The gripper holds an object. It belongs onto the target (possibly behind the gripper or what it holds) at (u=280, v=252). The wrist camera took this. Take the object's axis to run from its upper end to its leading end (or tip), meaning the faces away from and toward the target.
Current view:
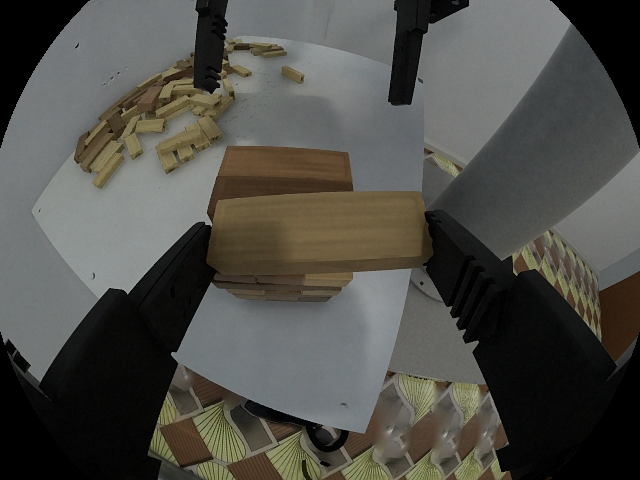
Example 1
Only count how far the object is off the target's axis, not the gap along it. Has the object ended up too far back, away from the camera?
No
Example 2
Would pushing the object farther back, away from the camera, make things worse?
No
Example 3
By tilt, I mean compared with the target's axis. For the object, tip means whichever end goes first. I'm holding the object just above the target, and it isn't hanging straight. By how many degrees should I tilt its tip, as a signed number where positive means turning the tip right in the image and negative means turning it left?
-10°
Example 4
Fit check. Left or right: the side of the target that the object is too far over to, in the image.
Right
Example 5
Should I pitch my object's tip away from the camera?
No.
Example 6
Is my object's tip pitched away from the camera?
Yes.
